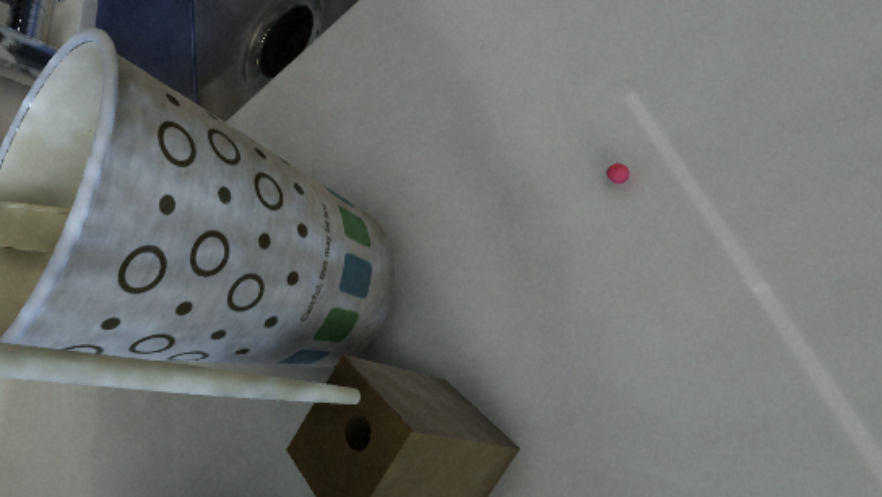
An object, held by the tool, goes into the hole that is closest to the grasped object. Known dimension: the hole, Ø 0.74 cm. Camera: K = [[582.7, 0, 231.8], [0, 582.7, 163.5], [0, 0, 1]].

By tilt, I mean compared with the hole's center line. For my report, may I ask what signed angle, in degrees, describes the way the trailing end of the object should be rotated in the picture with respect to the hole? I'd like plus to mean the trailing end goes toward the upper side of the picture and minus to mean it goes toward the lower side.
+3°
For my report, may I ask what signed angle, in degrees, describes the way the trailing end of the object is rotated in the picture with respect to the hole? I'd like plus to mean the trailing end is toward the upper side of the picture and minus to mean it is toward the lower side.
-3°
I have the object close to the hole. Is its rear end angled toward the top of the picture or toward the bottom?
Bottom
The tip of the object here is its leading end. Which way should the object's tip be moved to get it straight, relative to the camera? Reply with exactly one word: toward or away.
away
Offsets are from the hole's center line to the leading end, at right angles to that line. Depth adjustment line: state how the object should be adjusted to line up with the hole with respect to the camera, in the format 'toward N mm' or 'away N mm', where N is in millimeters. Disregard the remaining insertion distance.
away 1.8 mm
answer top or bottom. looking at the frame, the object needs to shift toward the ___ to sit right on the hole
bottom
